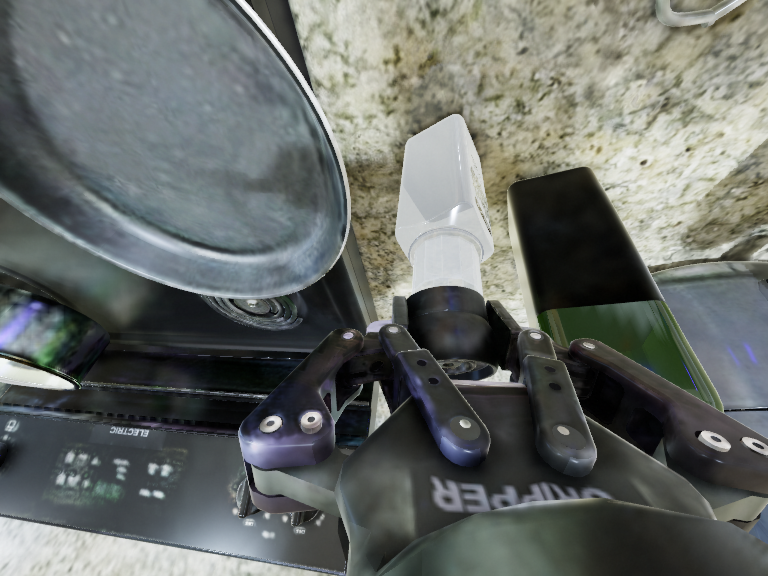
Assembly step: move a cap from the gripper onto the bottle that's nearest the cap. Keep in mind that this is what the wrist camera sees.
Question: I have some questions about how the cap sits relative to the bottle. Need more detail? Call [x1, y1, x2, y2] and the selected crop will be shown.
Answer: [380, 260, 520, 400]
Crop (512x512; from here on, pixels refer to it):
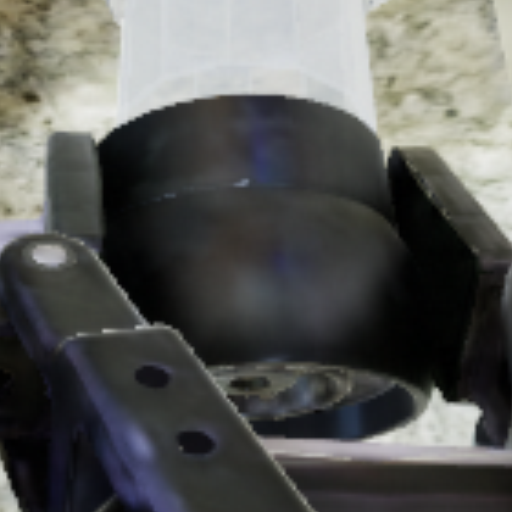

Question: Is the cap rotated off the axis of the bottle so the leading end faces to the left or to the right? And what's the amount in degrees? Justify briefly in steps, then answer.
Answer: Leading end at (229, 170)
30 mm back along its center line: (247, 352)
If it were straight, that would be at (232, 344)
The difference has a component of 14.5 px to the right
At about 7.06 px/mm, that's 14.5 / 7.06 = 2.1 mm
Its rear end leans asin(2.1 / 30) = 4° that way, so its leading end points to the left
Answer: 4 deg left

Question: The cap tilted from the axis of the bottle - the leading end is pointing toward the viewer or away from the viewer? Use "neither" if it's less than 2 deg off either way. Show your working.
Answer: If it were straight, the cap would be seen about 56° from end-on
It's seen about 63° from end-on
Its rear end leans 63 - 56 = 7° away from the viewer, so its leading end points toward the viewer
Answer: Toward

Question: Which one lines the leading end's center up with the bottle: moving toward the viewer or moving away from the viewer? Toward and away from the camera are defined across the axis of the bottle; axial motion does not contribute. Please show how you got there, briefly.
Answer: Leading end at (229, 170), bottle at (240, 139)
Gap along the axis ≈ 4.8 mm
Pushed straight on, it lands at (229, 145)
Its miss has a component of 6.0 px away from the viewer
Scale that way ≈ 3.54 px/mm
Offset = 6.0 / 3.54 = 1.7 mm
Answer: Toward
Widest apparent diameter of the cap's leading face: 301 px
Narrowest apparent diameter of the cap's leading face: 137 px
